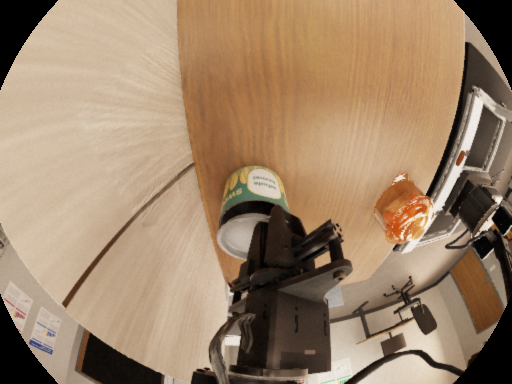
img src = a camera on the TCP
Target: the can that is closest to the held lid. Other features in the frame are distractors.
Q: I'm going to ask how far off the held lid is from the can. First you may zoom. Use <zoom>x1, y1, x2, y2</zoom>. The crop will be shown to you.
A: <zoom>180, 180, 290, 290</zoom>
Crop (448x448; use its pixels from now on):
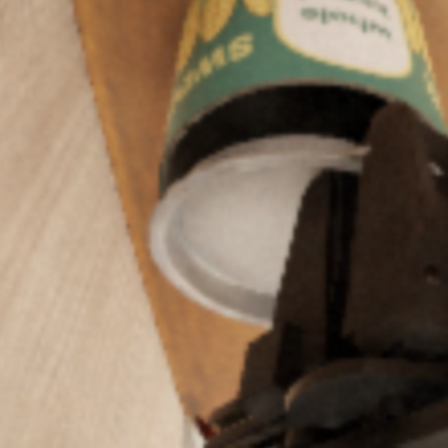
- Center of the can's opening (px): (307, 193)
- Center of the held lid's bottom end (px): (307, 226)
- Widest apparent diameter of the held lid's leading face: 273 px
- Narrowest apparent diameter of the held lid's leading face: 160 px
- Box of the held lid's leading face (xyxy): [171, 134, 444, 295]
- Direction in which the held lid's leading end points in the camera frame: [0.04, -0.66, 0.75]
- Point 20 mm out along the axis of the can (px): (310, 266)
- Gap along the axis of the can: 5.6 mm
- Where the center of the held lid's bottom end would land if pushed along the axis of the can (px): (306, 207)
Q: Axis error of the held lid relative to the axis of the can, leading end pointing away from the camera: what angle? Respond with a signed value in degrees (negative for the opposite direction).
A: -4
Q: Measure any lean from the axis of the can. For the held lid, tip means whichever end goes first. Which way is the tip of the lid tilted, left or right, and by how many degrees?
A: Right, 4 degrees
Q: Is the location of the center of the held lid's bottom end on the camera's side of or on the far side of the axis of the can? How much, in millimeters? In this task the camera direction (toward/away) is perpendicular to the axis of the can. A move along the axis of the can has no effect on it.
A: 4.6 mm to the far side
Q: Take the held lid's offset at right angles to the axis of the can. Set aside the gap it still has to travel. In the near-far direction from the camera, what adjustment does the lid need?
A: Move it nearer the camera.
